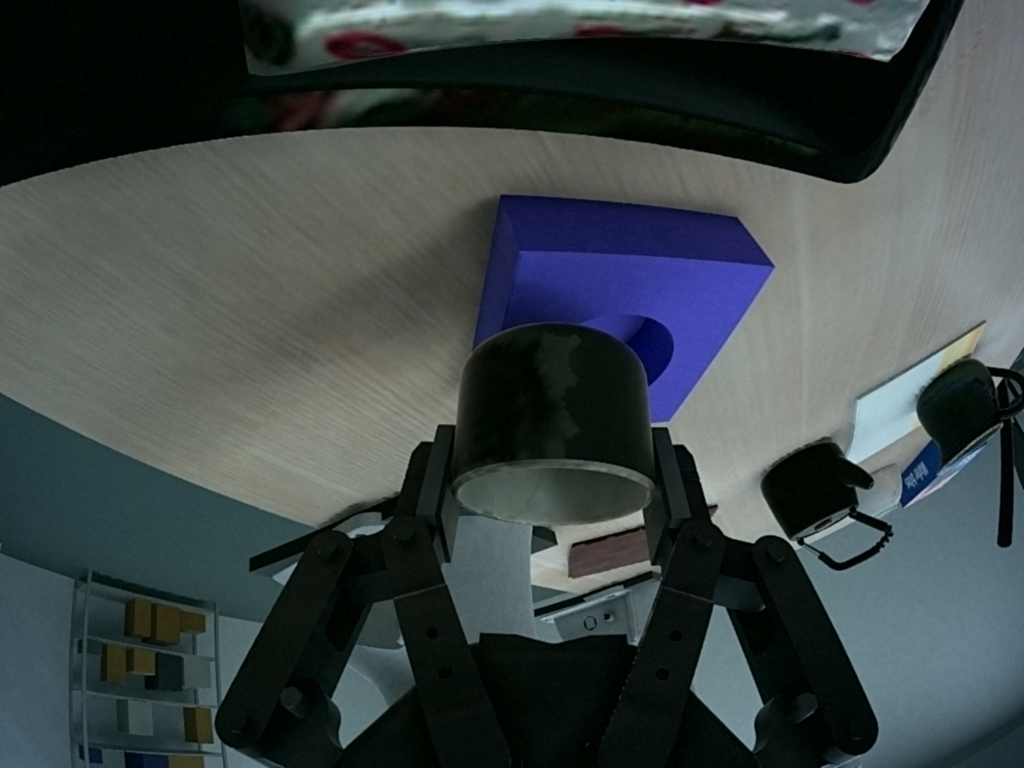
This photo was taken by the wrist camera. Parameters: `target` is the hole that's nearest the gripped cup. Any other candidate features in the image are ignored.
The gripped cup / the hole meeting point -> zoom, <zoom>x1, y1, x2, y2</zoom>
<zoom>280, 0, 850, 570</zoom>
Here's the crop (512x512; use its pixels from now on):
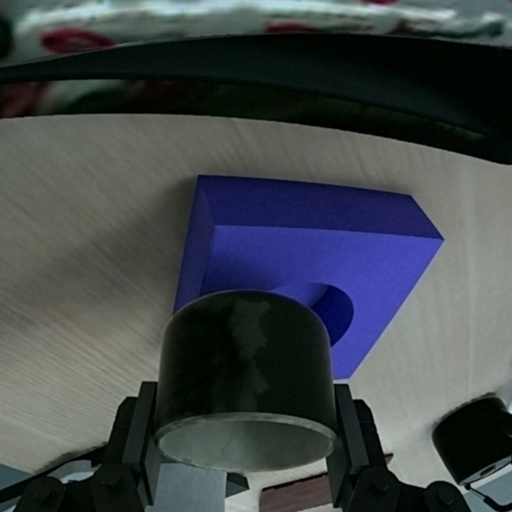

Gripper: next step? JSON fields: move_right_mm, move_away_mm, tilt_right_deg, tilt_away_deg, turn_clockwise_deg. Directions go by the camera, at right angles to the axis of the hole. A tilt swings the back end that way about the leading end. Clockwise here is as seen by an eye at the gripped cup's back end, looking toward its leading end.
{"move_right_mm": 15.0, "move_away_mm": 31.6, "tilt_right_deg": 14, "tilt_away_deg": -1, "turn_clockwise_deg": 0}
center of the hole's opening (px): (287, 332)
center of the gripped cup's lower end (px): (245, 330)
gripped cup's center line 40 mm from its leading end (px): (245, 438)
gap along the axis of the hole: 14.5 mm
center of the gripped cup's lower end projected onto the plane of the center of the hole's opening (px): (236, 300)
